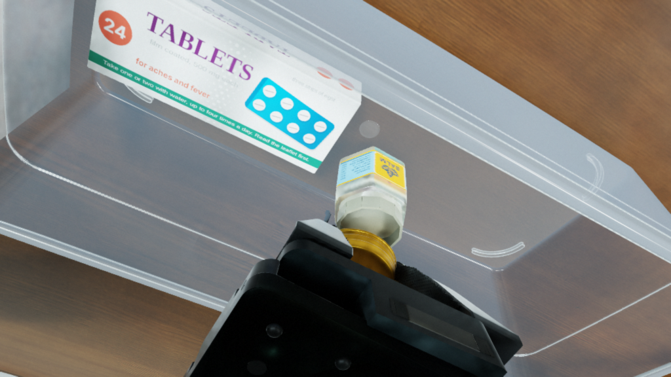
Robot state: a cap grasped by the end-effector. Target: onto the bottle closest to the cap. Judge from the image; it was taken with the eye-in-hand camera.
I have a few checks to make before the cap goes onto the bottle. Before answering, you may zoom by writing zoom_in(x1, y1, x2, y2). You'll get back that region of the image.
zoom_in(260, 160, 430, 330)
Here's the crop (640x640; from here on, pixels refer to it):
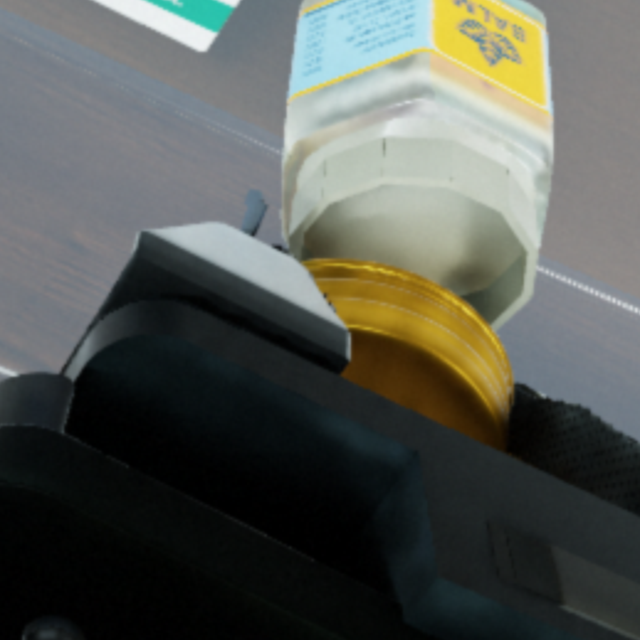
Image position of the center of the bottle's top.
(411, 267)
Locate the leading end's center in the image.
(353, 377)
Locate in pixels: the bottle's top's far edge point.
(405, 349)
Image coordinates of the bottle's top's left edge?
(285, 260)
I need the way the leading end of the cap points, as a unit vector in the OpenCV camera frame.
[0.15, -0.58, 0.80]
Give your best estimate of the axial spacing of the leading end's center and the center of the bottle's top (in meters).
0.0213 m
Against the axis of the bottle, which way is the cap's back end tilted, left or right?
left
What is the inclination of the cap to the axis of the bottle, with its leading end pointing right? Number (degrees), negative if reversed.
4
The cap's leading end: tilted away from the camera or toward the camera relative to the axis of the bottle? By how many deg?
away, 5 degrees
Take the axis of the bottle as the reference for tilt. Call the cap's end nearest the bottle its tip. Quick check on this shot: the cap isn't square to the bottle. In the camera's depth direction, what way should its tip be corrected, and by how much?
Toward the camera, 5°
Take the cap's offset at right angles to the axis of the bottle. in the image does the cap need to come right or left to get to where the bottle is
right
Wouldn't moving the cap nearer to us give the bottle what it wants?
No
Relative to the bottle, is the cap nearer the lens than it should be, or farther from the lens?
Nearer
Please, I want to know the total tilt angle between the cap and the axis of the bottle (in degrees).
6 degrees
